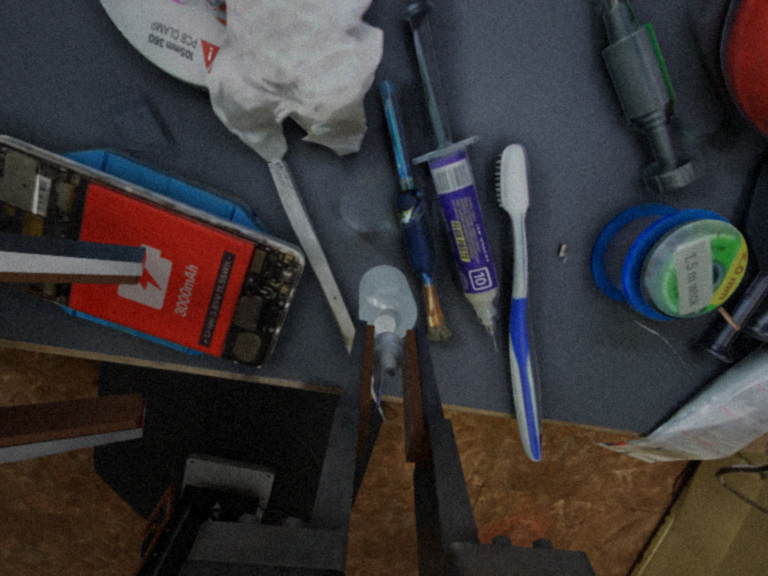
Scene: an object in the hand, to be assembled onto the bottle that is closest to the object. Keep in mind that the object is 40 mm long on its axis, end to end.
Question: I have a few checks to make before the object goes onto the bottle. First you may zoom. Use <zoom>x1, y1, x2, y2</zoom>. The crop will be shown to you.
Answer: <zoom>350, 290, 450, 390</zoom>
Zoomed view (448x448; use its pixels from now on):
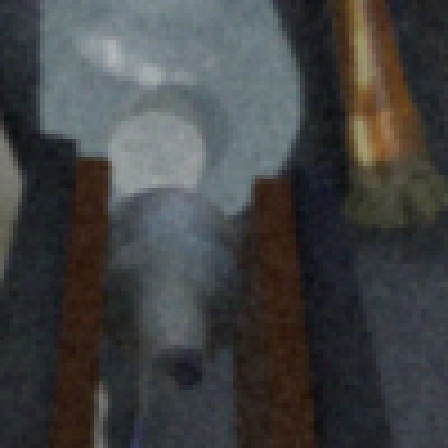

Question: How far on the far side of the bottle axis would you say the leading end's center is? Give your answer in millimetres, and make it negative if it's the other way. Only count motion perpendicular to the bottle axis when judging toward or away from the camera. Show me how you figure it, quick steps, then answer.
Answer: Leading end at (166, 252), bottle at (155, 158)
Gap along the axis ≈ 13.1 mm
Pushed straight on, it lands at (158, 189)
Its miss has a component of 30.8 px further from the camera
Scale that way ≈ 9.41 px/mm
Offset = 30.8 / 9.41 = 3.3 mm
=> 3.3

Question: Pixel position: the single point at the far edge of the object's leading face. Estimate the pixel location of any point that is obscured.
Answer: (173, 316)

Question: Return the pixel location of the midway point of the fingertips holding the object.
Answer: (172, 231)

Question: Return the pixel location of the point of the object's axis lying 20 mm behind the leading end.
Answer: (176, 370)

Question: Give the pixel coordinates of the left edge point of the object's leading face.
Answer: (94, 260)

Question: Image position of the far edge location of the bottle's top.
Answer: (160, 203)

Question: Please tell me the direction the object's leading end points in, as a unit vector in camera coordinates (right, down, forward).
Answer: [-0.03, -0.31, 0.95]

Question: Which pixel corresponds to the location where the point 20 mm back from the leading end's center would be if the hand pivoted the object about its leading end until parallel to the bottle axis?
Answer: (179, 373)
